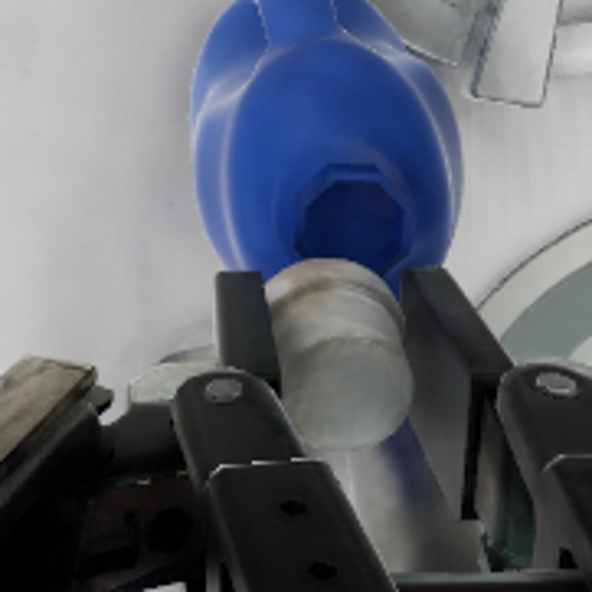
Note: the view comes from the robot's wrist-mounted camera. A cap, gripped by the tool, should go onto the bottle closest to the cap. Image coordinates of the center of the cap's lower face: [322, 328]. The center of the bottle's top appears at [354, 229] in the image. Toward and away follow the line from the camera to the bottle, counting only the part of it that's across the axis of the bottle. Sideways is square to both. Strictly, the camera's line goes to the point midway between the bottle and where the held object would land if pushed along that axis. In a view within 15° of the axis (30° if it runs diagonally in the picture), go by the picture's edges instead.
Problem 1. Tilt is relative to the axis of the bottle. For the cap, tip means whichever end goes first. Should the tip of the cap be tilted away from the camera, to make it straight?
Yes
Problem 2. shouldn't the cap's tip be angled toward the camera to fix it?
no
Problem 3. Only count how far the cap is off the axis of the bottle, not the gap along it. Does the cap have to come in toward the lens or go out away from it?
in
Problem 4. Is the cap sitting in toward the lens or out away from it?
out
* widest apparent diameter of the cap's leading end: 155 px
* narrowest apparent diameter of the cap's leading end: 139 px
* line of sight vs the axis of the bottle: 15°
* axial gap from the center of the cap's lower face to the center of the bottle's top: 3.4 mm
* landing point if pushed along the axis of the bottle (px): [320, 321]
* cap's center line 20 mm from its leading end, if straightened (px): [335, 372]
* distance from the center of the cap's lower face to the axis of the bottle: 16.5 mm
